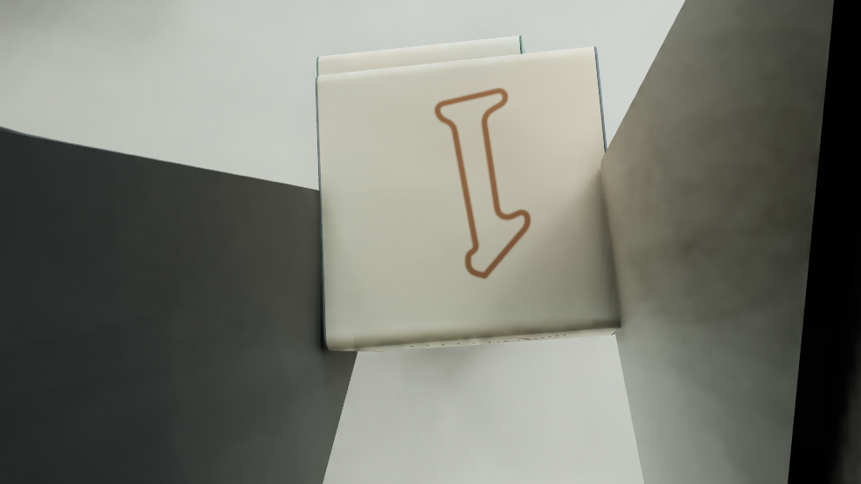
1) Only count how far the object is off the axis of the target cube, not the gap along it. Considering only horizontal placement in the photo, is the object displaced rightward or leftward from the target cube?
It's displaced rightward.
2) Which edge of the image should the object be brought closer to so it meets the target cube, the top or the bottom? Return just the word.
top
